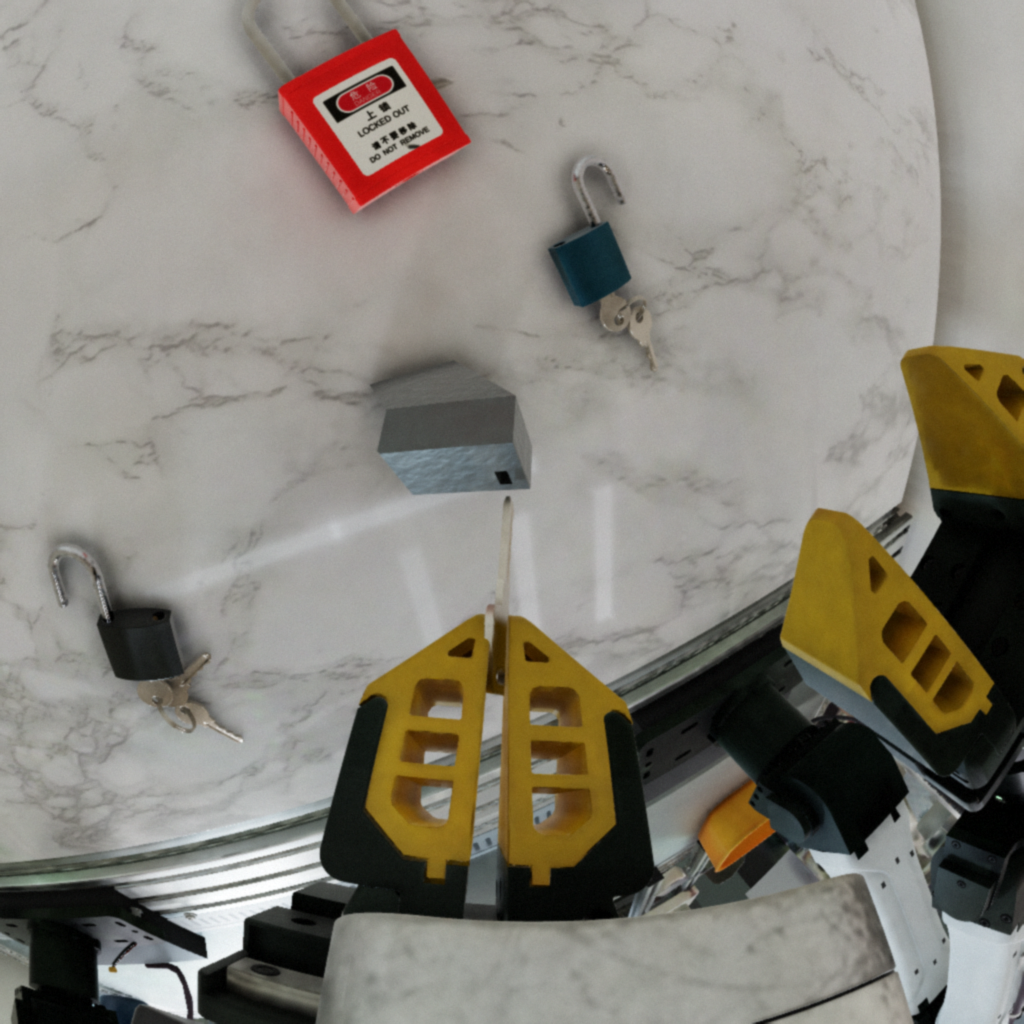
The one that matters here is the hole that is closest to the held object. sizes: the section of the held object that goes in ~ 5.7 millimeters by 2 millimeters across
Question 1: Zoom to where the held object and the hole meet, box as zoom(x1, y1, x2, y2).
zoom(430, 460, 590, 620)
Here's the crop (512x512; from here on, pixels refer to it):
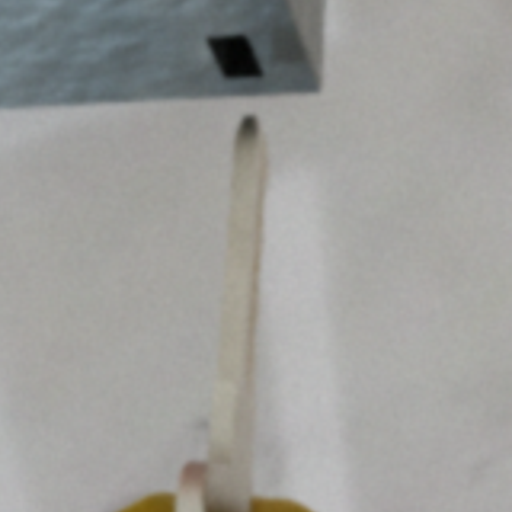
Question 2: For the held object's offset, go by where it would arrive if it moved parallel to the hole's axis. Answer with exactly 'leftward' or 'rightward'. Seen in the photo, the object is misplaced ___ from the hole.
rightward
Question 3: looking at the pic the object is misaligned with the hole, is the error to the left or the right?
to the right
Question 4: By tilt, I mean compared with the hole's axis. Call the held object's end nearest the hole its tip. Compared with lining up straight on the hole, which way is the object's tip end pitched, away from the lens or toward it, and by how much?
Toward the lens, 3°
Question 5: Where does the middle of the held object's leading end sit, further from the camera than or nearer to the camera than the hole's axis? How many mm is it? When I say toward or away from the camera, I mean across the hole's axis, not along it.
further, 2.5 mm
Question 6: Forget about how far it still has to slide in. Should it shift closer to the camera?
Yes
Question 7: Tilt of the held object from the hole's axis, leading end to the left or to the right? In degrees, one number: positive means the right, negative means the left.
0
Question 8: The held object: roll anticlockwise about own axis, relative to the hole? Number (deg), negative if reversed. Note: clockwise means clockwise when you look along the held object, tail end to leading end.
-1
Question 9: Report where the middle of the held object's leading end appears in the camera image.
(253, 123)
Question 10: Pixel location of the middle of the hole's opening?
(235, 57)
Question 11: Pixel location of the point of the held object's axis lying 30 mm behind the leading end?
(229, 470)
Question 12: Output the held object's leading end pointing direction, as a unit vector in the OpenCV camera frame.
[0.06, -0.92, 0.38]
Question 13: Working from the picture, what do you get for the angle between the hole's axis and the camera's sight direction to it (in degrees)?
61 degrees
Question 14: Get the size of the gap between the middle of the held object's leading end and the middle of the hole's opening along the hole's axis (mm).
5.0 mm
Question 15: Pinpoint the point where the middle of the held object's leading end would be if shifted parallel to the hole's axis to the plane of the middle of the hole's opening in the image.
(256, 72)
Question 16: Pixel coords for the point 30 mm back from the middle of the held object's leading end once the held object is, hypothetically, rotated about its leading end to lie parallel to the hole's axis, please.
(231, 466)
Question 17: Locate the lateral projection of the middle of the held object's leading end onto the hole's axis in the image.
(231, 108)
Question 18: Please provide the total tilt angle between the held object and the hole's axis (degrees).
3 degrees
